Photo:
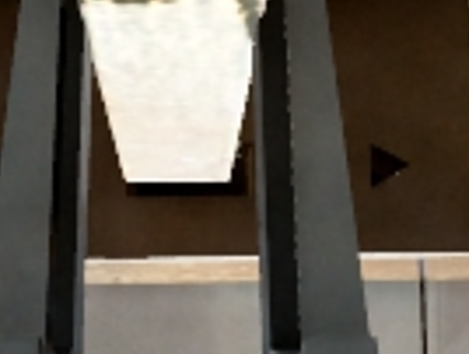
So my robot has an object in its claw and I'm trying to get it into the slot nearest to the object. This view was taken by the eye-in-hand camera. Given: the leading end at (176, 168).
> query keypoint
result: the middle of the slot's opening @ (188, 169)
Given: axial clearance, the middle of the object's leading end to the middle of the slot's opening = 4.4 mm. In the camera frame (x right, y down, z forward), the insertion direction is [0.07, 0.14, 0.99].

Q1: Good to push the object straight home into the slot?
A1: Not yet. Tilt the object's back end 6° down in the image, pivoting on its leading end. Shift the object 2.3 mm right. Then guide it straight in.
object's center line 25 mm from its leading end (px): (176, 142)
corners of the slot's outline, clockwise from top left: (125, 144), (252, 141), (253, 194), (125, 197)
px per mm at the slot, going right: 5.0
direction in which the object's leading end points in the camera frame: [0.05, 0.24, 0.97]
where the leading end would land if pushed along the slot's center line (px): (177, 170)
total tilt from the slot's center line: 6°
